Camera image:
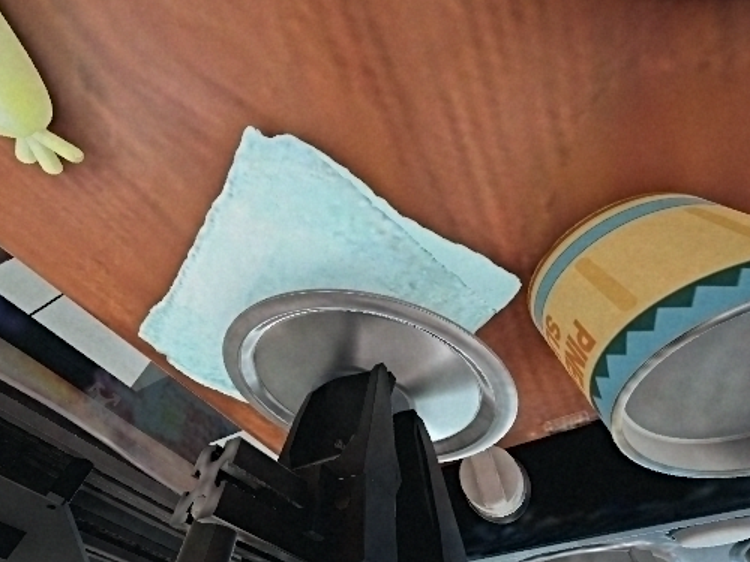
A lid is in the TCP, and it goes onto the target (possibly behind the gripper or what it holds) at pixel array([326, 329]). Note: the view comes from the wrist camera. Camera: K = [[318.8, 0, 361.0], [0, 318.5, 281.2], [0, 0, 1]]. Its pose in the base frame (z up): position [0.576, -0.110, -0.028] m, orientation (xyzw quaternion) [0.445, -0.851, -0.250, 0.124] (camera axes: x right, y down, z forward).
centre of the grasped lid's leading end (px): x=361, y=390
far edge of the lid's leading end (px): x=356, y=441
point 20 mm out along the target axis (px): x=320, y=369
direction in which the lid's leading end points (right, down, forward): [0.20, -0.63, 0.75]
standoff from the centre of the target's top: 18.8 mm
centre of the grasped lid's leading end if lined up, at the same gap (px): x=320, y=366
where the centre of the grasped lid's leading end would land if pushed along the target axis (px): x=362, y=352

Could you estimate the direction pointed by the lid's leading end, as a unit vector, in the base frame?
[0.00, -0.23, -0.97]

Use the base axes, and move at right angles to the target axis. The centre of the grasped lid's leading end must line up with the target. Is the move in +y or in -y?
+y

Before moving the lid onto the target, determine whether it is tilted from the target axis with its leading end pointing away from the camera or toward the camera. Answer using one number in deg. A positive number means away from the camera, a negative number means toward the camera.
-9

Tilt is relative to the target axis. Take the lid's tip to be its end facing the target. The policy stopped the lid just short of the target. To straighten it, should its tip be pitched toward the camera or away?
Its tip should be pitched away from the camera.

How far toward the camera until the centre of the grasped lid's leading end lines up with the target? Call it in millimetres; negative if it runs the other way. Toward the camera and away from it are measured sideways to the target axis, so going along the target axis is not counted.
10.7

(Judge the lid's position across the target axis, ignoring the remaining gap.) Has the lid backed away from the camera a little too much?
Yes

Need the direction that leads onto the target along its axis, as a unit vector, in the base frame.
[0.00, 0.00, -1.00]

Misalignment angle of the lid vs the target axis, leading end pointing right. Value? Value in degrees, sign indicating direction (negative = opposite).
10

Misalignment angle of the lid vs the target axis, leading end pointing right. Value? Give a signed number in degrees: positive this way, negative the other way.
10

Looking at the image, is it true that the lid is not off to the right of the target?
No
